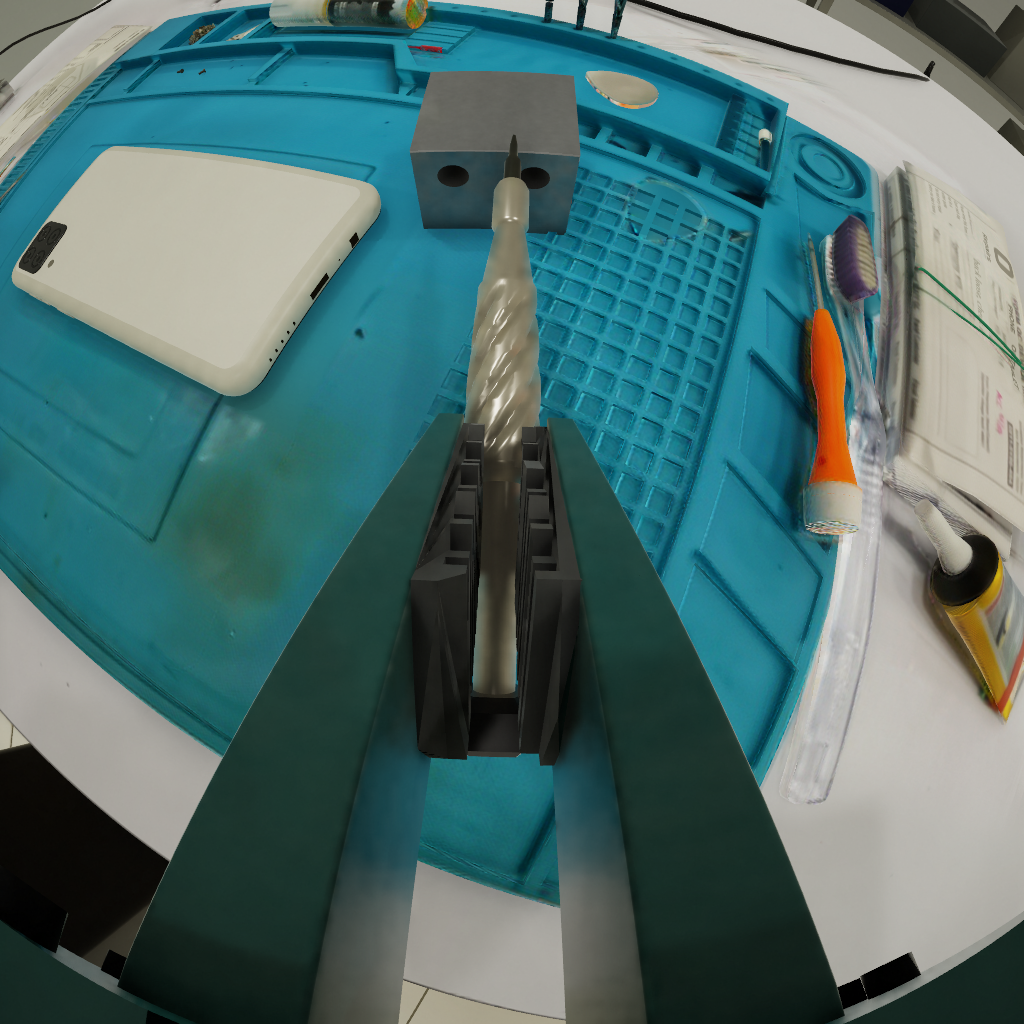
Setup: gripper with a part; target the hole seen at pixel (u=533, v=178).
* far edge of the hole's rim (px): [533, 189]
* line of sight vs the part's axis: 41°
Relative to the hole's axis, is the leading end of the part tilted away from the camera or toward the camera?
toward
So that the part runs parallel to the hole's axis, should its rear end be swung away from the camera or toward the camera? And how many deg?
toward, 3°
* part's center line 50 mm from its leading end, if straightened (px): [505, 300]
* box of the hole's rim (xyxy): [517, 167, 549, 189]
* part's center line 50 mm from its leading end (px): [506, 307]
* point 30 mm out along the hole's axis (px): [532, 261]
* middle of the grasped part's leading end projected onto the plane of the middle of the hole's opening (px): [514, 128]
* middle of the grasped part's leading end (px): [514, 135]
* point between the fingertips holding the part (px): [502, 489]
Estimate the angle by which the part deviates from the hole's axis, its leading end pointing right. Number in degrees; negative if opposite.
0
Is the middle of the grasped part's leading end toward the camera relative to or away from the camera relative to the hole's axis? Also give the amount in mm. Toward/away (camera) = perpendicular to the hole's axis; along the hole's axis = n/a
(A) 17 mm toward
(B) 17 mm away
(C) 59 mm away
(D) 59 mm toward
A
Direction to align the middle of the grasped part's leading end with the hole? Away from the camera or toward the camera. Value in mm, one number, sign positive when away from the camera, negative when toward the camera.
17
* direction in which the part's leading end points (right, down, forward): [0.03, -0.99, 0.11]
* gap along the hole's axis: 3 mm
